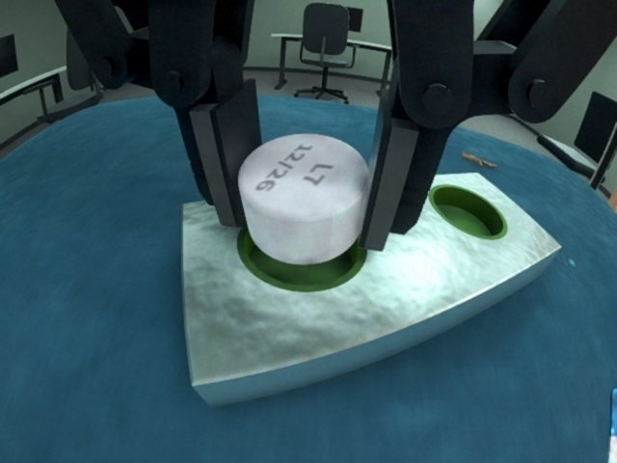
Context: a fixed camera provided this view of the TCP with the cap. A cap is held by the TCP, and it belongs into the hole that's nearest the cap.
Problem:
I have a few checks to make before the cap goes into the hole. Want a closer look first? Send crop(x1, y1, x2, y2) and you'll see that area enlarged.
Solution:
crop(230, 170, 420, 360)
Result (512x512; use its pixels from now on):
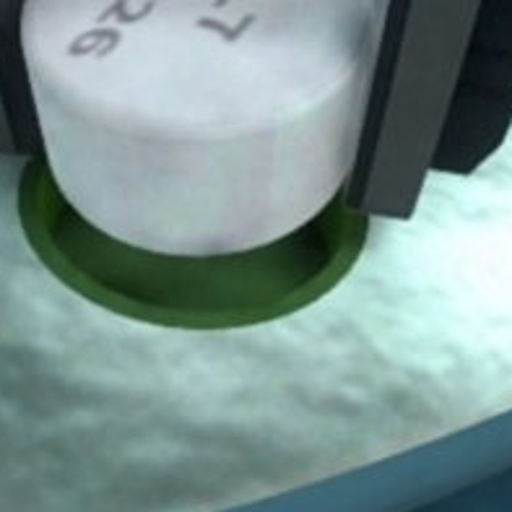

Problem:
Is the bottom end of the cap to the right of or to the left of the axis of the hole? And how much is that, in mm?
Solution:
0 mm

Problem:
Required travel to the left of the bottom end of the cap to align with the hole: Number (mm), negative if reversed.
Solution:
0

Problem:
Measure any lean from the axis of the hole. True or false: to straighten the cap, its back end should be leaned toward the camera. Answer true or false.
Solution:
false

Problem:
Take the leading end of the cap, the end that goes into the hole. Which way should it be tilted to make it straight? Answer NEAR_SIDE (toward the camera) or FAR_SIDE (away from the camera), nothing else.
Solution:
NEAR_SIDE

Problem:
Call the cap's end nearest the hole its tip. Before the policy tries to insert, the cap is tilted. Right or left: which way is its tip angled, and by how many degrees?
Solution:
Right, 5 degrees
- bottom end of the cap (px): [200, 124]
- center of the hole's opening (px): [195, 187]
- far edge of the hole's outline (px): [203, 97]
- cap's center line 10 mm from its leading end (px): [196, 55]
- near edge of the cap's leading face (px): [191, 257]
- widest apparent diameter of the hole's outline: 312 px
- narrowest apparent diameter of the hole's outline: 213 px
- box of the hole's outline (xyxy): [38, 96, 348, 310]
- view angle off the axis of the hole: 48 degrees
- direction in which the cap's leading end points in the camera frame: [0.02, 0.61, 0.79]

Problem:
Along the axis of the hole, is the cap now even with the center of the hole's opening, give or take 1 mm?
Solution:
no
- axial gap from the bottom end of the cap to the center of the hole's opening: 8 mm
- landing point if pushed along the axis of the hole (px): [194, 185]
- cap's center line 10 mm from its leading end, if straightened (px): [207, 42]
